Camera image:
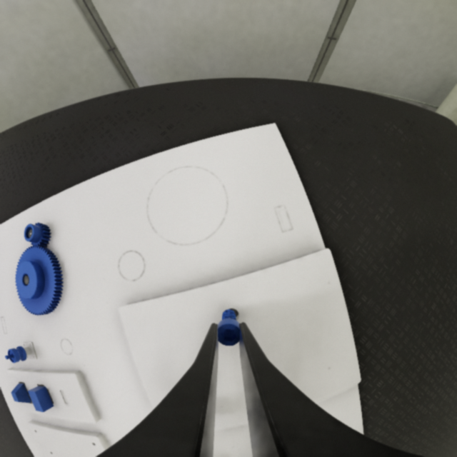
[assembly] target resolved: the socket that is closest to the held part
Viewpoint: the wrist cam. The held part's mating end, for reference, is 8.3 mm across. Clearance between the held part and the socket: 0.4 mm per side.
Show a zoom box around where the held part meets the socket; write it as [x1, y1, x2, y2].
[190, 260, 290, 360]
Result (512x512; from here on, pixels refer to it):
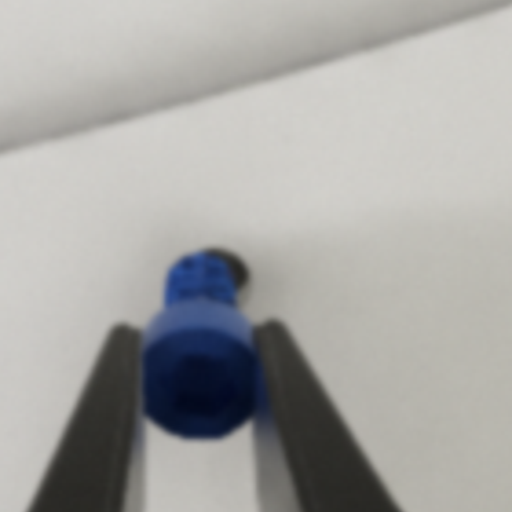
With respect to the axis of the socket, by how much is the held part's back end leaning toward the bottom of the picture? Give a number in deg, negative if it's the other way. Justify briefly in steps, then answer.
Leading end at (200,283)
20 mm back along its center line: (197,352)
If it were straight, that would be at (194,314)
The difference has a component of 39.4 px toward the bottom of the picture
At about 9.28 px/mm, that's 39.4 / 9.28 = 4.2 mm
Its back end leans asin(4.2 / 20) = 12° that way, so its leading end points toward the top of the picture
Answer: +12
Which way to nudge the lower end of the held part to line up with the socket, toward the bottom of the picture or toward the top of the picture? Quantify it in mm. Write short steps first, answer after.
Leading end at (200,283), socket at (214,284)
Gap along the axis ≈ 3.9 mm
Pushed straight in, it lands at (200,278)
Its miss has a component of 6.4 px toward the top of the picture
Scale that way ≈ 7.91 px/mm
Offset = 6.4 / 7.91 = 0.8 mm
Answer: down, 0.8 mm
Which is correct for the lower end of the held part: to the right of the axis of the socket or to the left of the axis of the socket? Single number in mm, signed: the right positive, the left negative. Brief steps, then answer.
Leading end at (200,283), socket at (214,284)
Gap along the axis ≈ 3.9 mm
Pushed straight in, it lands at (200,278)
Its miss has a component of 13.1 px to the left
Scale that way ≈ 8.2 px/mm
Offset = 13.1 / 8.2 = 1.6 mm
Answer: -1.6
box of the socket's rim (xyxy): [177, 248, 250, 319]
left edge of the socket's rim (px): (176,284)
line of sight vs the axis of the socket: 10 degrees
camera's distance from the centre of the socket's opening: 14.8 cm
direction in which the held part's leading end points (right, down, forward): [0.01, 0.00, 1.00]
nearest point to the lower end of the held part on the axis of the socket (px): (213,289)
